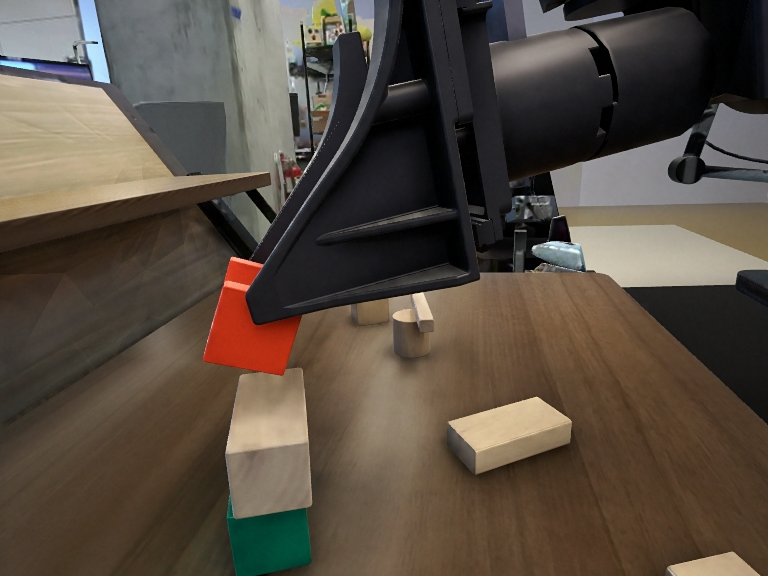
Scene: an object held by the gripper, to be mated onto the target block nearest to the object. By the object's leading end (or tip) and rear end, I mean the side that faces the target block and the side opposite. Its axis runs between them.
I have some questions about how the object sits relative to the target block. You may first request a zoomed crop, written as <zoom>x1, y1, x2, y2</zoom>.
<zoom>110, 250, 380, 520</zoom>
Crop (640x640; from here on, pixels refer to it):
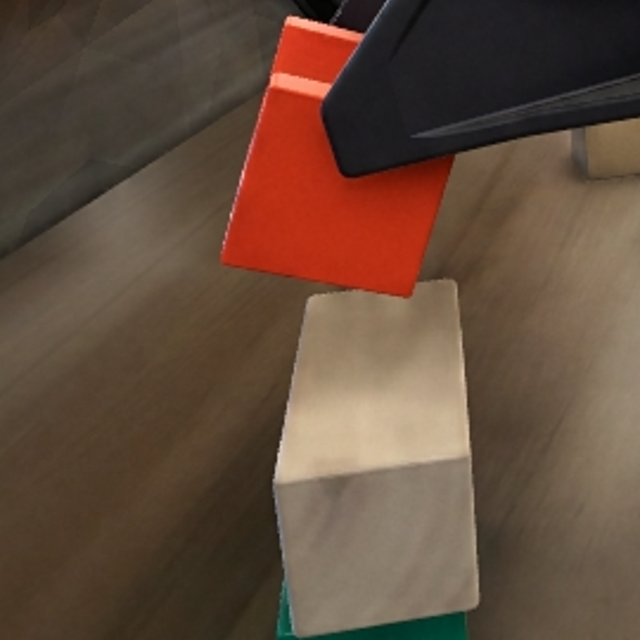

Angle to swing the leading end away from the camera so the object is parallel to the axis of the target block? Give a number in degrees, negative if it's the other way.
+1

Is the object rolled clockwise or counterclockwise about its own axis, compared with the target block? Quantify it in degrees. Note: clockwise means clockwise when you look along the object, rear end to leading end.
3° counterclockwise

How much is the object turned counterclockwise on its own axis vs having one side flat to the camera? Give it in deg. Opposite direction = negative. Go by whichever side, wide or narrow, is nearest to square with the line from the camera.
+4

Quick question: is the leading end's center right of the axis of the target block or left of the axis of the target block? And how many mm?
6.3 mm left

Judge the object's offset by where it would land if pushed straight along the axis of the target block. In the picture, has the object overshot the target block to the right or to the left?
It has overshot to the left.

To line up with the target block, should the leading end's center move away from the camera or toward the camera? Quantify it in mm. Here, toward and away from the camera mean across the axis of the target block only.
14.1 mm toward

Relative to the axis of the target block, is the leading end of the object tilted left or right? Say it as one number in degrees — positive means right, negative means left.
-21

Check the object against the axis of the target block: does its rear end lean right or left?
right
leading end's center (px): (320, 217)
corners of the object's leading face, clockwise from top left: (248, 151), (395, 182), (411, 300), (217, 265)
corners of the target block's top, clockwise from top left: (305, 294), (457, 275), (471, 452), (267, 483)
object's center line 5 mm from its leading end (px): (327, 191)
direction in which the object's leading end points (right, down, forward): [-0.29, 0.94, 0.16]
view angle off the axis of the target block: 61°
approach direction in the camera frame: [0.04, 0.95, 0.29]
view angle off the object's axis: 71°
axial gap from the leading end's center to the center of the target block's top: 22.9 mm
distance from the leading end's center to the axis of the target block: 15.4 mm
